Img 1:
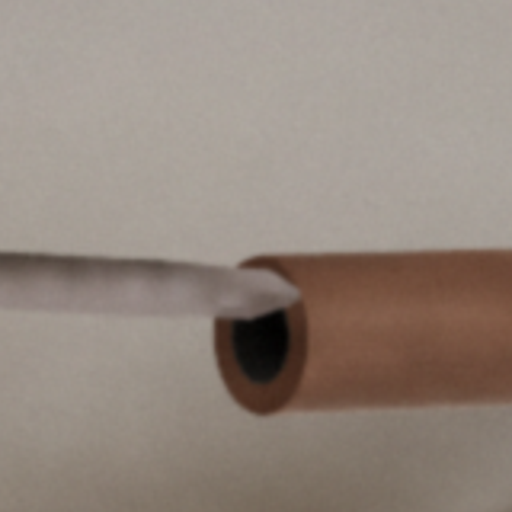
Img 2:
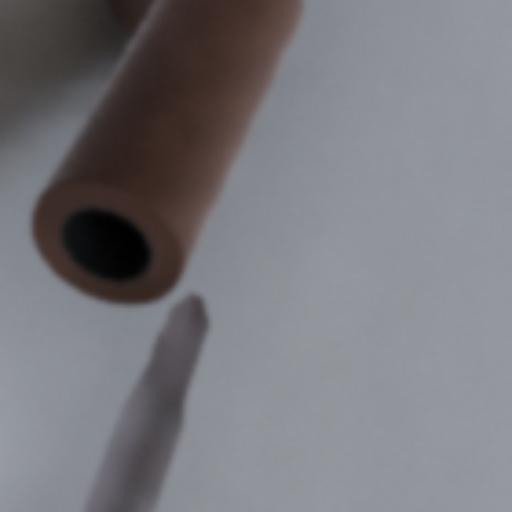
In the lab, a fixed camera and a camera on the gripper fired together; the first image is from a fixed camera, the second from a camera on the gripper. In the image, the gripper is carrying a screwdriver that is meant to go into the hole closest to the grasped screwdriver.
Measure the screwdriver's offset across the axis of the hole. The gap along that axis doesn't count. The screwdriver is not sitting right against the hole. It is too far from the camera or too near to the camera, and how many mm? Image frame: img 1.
Too near to the camera, by 8.3 mm.
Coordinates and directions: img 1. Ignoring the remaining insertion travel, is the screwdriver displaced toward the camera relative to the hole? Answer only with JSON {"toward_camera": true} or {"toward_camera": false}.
{"toward_camera": true}
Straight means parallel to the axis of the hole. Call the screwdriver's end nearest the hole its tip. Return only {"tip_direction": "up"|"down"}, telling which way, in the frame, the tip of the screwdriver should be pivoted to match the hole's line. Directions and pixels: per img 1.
{"tip_direction": "up"}
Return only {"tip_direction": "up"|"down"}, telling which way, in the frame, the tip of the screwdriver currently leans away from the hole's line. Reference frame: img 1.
{"tip_direction": "down"}
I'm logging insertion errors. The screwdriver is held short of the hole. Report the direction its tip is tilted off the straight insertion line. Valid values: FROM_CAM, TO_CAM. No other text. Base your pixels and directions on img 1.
FROM_CAM
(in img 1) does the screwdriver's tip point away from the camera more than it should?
yes
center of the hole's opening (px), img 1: (260, 335)
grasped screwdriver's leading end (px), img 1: (297, 296)
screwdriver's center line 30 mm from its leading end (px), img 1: (24, 283)
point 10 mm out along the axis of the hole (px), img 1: (169, 338)
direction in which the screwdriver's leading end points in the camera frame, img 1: [0.79, 0.03, 0.62]
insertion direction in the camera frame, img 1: [0.81, -0.03, 0.59]
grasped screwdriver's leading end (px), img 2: (195, 297)
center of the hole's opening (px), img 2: (105, 245)
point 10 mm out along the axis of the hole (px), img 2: (64, 324)
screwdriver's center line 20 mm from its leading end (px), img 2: (131, 474)
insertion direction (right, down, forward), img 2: [0.37, -0.63, 0.69]
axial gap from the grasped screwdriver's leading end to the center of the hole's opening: 2.0 mm
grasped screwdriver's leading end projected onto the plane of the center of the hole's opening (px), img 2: (202, 281)
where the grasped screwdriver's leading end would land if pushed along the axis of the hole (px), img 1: (316, 295)
